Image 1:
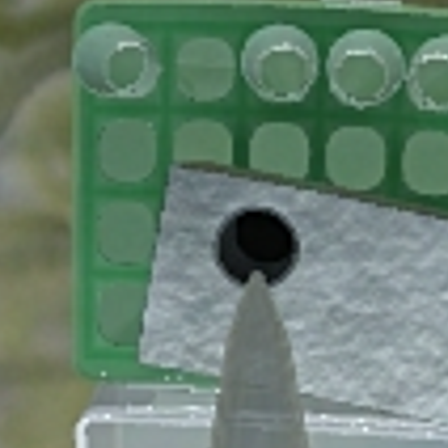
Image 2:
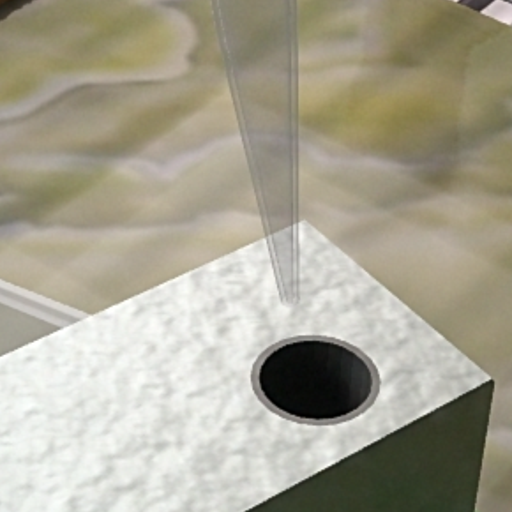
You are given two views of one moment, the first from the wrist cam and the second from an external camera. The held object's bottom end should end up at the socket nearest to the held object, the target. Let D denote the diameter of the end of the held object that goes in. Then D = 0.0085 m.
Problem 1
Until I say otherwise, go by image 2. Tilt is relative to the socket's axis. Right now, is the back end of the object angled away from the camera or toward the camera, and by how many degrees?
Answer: Away from the camera, 3 degrees

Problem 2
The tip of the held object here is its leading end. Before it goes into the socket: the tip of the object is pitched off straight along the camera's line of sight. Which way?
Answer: Toward the lens

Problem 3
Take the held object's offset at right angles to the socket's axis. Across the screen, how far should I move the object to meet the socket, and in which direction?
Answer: 3.4 mm to the right

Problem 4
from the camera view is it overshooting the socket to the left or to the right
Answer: to the left

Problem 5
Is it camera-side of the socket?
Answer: No.

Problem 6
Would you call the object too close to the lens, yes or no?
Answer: No

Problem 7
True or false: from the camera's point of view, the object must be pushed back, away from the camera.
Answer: False

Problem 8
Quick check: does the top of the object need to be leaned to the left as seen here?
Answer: No.
